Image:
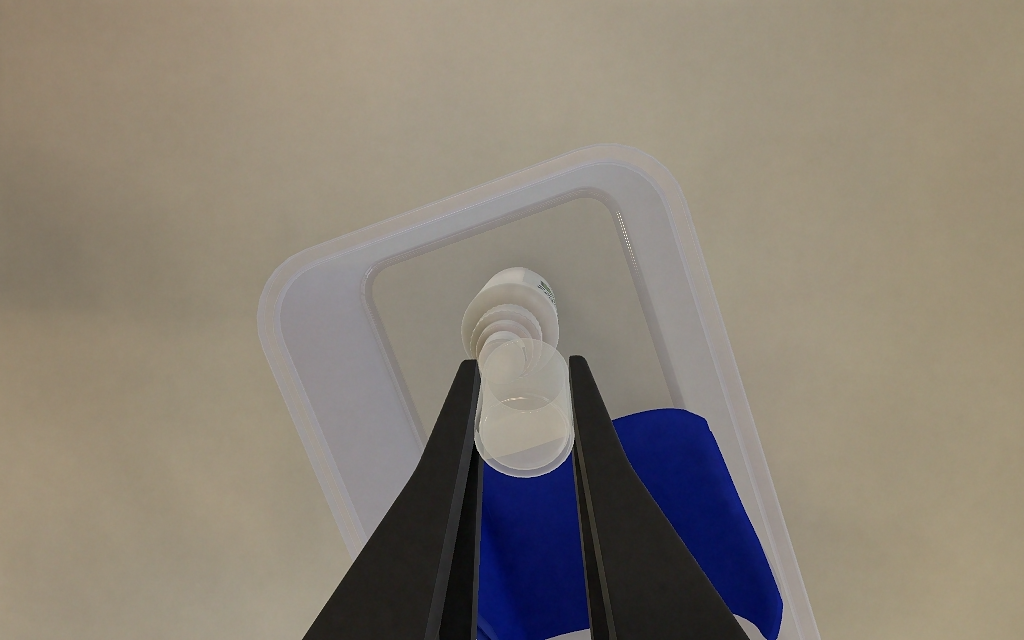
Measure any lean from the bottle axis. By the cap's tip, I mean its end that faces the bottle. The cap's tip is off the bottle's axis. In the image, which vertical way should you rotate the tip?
Down
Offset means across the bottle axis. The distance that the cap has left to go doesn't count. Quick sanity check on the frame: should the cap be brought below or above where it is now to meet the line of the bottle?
Below
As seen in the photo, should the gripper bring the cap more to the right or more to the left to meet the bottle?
It should bring it more to the left.
